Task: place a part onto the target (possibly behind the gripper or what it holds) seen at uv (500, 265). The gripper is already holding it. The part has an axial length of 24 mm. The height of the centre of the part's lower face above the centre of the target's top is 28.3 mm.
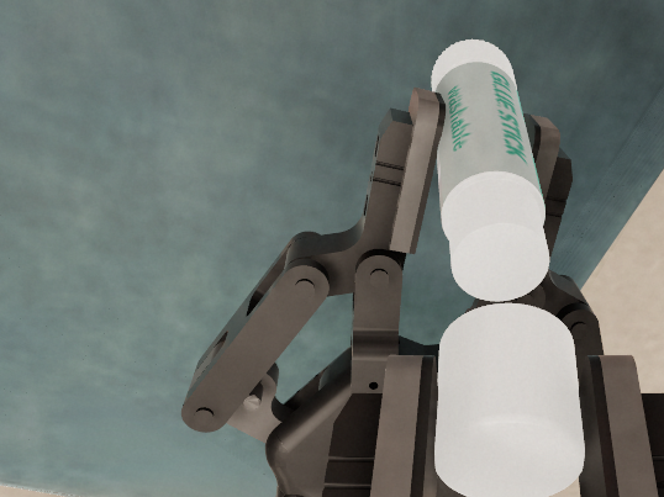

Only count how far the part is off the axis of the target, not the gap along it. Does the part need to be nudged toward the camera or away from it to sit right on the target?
Away from it
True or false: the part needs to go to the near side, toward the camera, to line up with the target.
False
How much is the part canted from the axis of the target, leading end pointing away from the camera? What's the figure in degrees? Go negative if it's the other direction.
-1
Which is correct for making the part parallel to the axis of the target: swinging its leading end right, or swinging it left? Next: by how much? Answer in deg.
5° left
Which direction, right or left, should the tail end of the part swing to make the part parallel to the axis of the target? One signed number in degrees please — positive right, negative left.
5
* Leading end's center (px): (506, 350)
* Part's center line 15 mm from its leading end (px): (508, 419)
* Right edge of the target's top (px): (550, 257)
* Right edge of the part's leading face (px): (574, 345)
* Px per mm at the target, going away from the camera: 3.8
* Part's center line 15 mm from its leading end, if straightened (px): (516, 417)
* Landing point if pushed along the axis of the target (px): (492, 250)
